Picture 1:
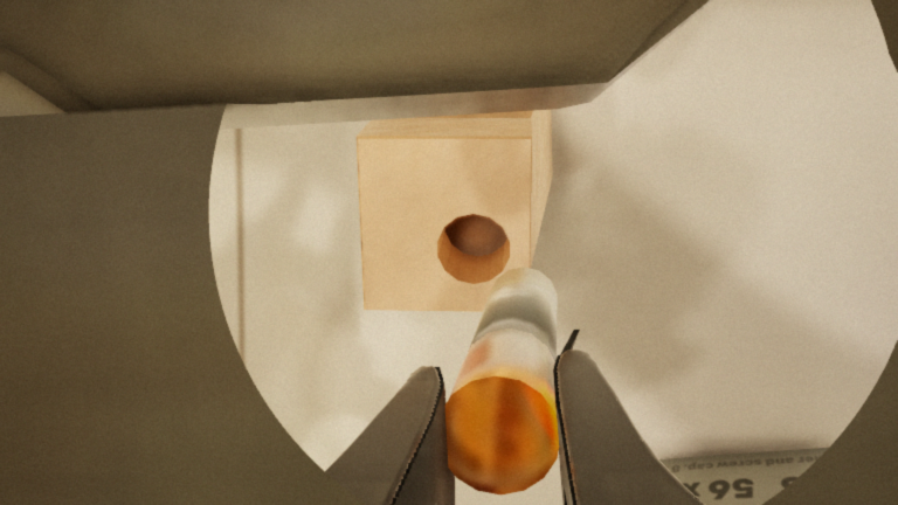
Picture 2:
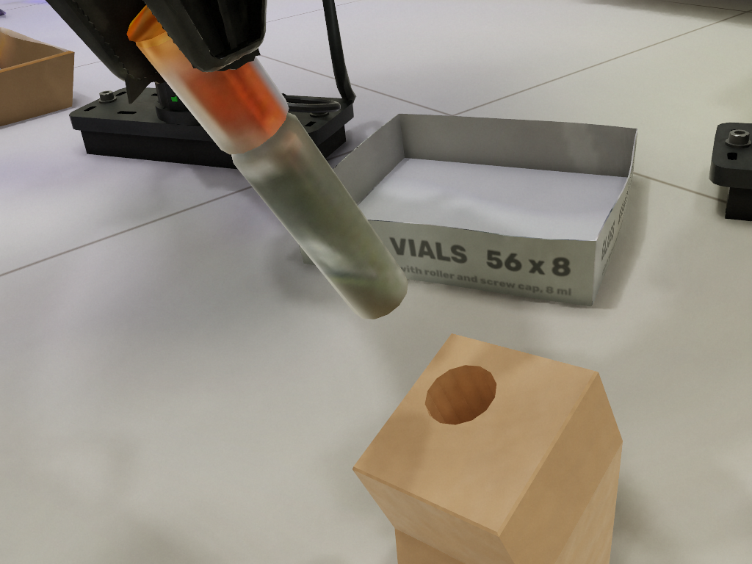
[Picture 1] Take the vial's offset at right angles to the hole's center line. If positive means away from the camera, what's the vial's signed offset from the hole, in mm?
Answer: +1.1 mm
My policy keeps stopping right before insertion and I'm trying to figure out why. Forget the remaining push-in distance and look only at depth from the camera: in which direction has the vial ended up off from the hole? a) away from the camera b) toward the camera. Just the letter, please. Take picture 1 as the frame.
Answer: a
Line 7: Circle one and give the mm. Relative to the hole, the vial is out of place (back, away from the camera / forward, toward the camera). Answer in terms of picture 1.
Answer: Back, away from the camera, 1.1 mm
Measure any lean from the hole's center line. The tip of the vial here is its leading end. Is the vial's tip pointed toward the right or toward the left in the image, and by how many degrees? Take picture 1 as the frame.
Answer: Toward the right, 3°
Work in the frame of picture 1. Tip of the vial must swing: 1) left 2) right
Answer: 1
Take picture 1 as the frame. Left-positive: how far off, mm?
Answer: -12.3 mm
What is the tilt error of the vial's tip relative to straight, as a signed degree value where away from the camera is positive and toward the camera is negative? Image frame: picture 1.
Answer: +8°
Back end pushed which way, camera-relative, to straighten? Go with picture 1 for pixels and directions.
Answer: Away from the camera.
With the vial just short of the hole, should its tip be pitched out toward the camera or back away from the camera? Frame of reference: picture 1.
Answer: Out toward the camera
